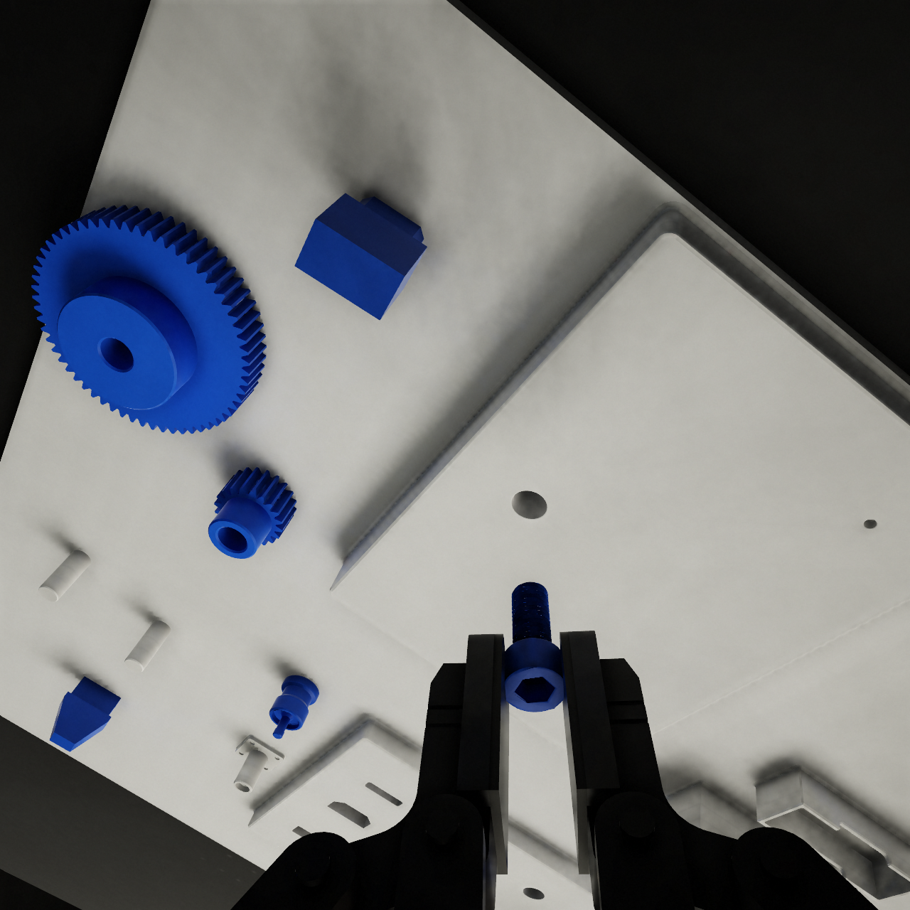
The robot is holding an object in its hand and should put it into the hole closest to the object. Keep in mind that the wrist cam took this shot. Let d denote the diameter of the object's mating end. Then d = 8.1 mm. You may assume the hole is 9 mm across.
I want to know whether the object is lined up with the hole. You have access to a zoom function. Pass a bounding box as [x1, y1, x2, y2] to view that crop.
[430, 450, 740, 760]
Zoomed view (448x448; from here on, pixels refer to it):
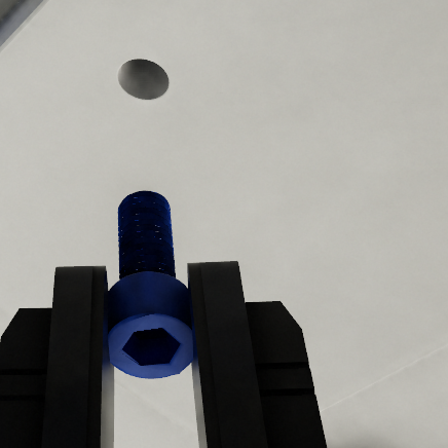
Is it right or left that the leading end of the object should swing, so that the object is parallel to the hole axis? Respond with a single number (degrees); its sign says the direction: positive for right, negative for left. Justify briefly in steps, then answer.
Leading end at [143, 209]
20 mm back along its center line: [148, 303]
If it were straight, that would be at [117, 310]
The difference has a component of 28.1 px right
At about 7.22 px/mm, that's 28.1 / 7.22 = 3.9 mm
Its rear end leans asin(3.9 / 20) = 11° that way, so its leading end points left
=> 11
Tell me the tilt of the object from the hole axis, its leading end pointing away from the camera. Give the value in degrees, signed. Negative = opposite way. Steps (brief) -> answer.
If it were straight, the object would be seen about 47° from end-on
It's seen about 40° from end-on
Its rear end leans 47 - 40 = 7° towards the camera, so its leading end points away from the camera
=> 7
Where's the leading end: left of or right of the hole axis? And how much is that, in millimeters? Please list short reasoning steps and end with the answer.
Leading end at [143, 209], hole at [143, 79]
Gap along the axis ≈ 30.7 mm
Pushed straight in, it lands at [176, 84]
Its miss has a component of 33.4 px right
Scale that way ≈ 5.73 px/mm
Offset = 33.4 / 5.73 = 5.8 mm
=> Right, 5.8 mm
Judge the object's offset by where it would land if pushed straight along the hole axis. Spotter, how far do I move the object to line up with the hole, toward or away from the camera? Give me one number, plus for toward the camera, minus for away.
-1.2 mm
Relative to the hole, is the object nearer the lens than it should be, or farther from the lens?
Nearer
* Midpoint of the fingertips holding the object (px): [150, 351]
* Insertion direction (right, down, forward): [0.26, -0.58, 0.78]
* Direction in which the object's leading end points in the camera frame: [0.05, -0.51, 0.86]
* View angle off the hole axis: 41 degrees
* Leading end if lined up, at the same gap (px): [106, 203]
